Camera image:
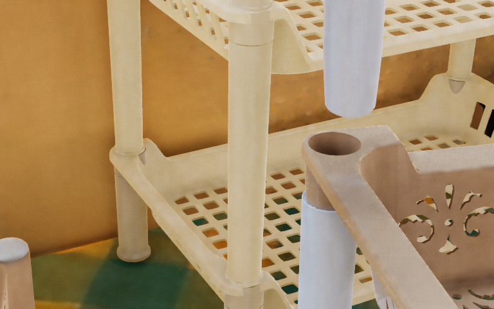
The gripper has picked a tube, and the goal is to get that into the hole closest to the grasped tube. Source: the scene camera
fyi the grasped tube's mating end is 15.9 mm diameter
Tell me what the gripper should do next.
Swing the tube's upper end 10 deg farther from the camera, pivoting on its lower end. Move the tube 4 mm left and 1 mm closer to the camera. Then push it straight in.
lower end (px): [350, 103]
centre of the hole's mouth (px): [334, 143]
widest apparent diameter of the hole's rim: 54 px
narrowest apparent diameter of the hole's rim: 24 px
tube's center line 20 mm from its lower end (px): [352, 45]
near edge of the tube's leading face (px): [349, 118]
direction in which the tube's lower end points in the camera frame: [0.03, 0.80, 0.60]
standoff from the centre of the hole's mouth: 13 mm
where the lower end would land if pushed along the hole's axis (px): [347, 143]
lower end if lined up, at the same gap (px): [337, 104]
